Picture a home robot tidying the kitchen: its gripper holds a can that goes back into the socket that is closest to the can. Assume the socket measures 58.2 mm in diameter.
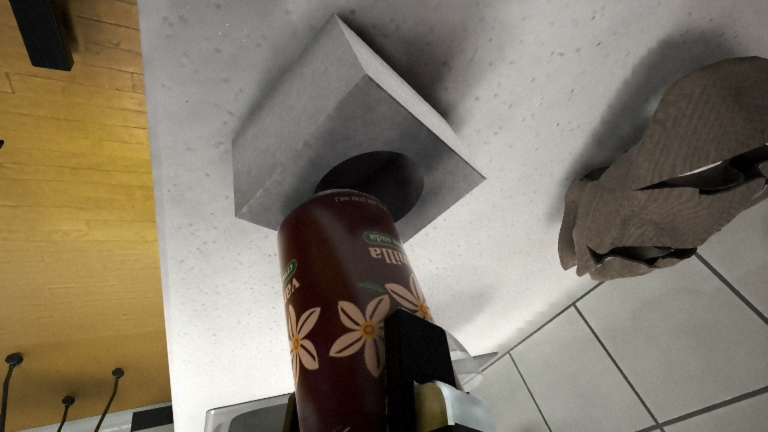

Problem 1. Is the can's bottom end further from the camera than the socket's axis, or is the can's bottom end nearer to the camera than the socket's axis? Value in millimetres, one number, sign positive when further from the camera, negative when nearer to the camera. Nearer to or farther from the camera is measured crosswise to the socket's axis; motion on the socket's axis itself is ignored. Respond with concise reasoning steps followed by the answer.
Leading end at x=332, y=221, socket at x=369, y=197
Gap along the axis ≈ 1.4 mm
Pushed straight in, it lands at x=332, y=219
Its miss has a component of 9.3 px further from the camera
Scale that way ≈ 1.29 px/mm
Offset = 9.3 / 1.29 = 7.2 mm
=> 7.2
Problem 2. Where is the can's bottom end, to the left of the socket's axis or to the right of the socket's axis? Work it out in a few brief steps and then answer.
Leading end at x=332, y=221, socket at x=369, y=197
Gap along the axis ≈ 1.4 mm
Pushed straight in, it lands at x=332, y=219
Its miss has a component of 42.7 px to the left
Scale that way ≈ 1.98 px/mm
Offset = 42.7 / 1.98 = 21.6 mm
=> Left
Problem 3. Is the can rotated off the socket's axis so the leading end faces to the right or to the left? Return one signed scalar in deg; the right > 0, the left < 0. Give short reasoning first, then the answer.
Leading end at x=332, y=221
50 mm back along its center line: x=356, y=309
If it were straight, that would be at x=356, y=309
The difference has a component of 0.4 px to the left
At about 2.39 px/mm, that's 0.4 / 2.39 = 0.2 mm
Its rear end leans asin(0.2 / 50) = 0° that way
=> 0
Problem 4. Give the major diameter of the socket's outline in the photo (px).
117 px
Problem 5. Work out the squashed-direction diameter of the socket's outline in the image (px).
78 px
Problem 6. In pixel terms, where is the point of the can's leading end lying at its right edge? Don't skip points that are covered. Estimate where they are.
x=376, y=207
